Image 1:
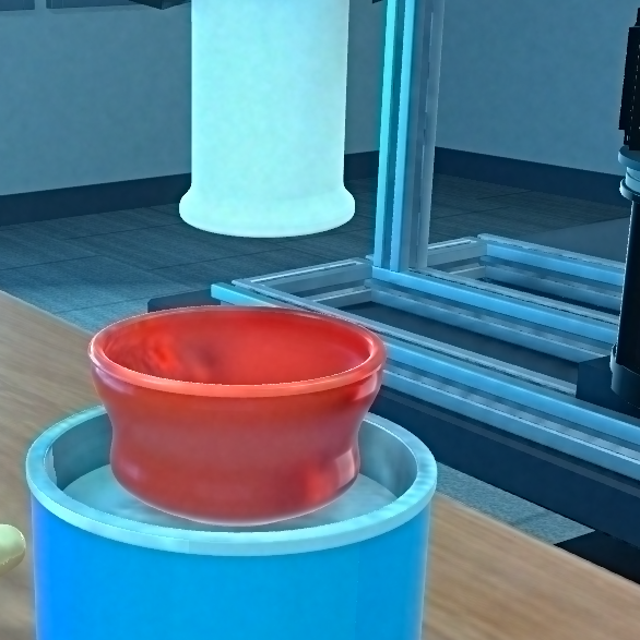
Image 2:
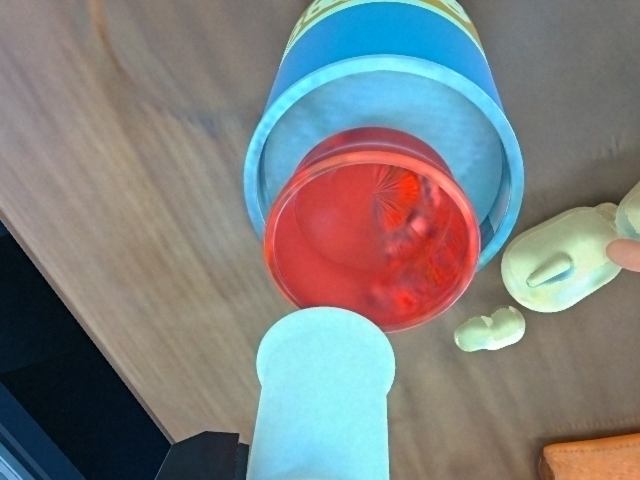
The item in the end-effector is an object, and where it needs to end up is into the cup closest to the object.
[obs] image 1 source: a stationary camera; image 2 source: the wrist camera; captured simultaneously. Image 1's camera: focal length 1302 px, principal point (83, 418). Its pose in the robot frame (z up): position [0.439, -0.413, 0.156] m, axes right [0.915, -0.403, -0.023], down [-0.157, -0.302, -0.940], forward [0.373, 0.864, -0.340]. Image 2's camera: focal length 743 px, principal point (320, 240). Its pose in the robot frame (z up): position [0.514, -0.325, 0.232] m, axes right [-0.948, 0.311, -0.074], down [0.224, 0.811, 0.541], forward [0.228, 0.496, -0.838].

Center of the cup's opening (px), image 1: (235, 341)
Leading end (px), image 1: (266, 213)
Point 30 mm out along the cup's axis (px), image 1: (238, 153)
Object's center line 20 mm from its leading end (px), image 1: (268, 94)
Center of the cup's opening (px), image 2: (370, 252)
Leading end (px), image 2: (325, 362)
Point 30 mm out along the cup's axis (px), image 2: (368, 342)
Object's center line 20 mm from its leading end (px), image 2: (321, 428)
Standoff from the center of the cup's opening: 17.1 mm
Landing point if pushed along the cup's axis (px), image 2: (330, 312)
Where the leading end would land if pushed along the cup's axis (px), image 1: (263, 311)
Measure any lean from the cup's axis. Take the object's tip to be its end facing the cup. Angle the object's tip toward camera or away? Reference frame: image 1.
toward
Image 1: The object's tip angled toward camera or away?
away
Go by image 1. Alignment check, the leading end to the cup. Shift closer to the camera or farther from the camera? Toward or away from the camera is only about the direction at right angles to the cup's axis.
Closer
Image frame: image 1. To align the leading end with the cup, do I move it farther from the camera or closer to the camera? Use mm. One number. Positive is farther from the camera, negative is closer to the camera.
-18.8
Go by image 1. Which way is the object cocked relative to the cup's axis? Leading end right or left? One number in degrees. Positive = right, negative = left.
1
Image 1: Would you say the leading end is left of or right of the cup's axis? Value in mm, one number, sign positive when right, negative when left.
4.6
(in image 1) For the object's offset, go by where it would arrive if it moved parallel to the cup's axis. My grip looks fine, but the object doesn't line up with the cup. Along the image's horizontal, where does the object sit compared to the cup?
To the right of it.
